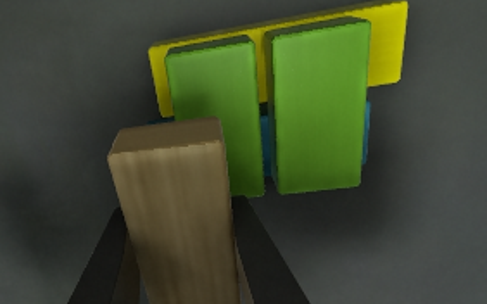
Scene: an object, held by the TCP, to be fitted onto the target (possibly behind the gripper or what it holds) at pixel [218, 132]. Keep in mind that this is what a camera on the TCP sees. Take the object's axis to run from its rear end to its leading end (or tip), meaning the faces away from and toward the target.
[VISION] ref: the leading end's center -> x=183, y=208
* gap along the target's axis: 25 mm
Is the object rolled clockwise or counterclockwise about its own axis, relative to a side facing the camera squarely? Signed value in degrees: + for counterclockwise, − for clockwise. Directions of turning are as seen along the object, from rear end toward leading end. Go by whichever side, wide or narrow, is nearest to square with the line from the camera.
10.4
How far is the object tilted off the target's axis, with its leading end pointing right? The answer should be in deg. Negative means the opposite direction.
-0.7
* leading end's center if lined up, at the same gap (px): x=223, y=167
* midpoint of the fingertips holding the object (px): x=176, y=209
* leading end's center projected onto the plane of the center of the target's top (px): x=186, y=168
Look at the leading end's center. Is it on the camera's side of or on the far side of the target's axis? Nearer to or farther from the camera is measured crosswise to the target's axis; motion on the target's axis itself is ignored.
far side
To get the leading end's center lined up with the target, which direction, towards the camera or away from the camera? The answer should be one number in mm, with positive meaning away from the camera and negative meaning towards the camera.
-13
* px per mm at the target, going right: 3.0
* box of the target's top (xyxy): [162, 39, 266, 205]
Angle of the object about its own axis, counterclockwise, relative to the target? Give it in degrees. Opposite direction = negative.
-0.5
